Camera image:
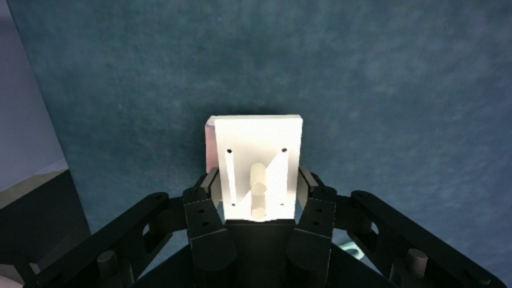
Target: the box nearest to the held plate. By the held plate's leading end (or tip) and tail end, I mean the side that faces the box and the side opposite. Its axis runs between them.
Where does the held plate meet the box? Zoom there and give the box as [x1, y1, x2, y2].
[170, 40, 390, 260]
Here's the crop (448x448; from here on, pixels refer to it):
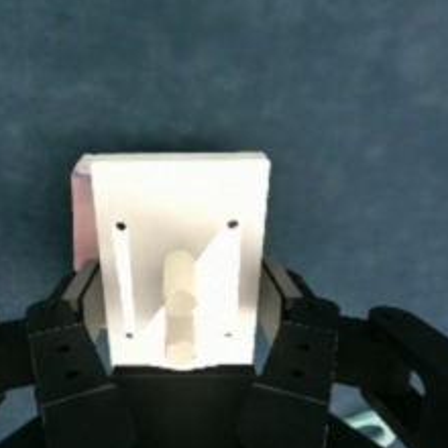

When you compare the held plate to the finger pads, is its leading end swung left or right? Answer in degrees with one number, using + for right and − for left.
0

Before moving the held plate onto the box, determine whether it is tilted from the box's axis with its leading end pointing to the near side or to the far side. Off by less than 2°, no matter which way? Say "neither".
neither

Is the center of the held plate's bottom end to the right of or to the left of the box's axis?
Right

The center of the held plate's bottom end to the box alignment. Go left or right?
Left

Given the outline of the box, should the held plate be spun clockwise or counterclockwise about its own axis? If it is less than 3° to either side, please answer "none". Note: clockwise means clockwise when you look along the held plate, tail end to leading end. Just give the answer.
Clockwise
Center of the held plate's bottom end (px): (180, 272)
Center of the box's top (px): (138, 263)
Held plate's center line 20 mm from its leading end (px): (181, 303)
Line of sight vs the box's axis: 33°
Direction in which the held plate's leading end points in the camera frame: [0.00, -0.41, 0.91]
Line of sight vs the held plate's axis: 33°
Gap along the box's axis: 2.3 mm
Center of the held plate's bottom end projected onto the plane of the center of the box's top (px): (180, 269)
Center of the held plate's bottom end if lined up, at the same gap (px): (137, 267)
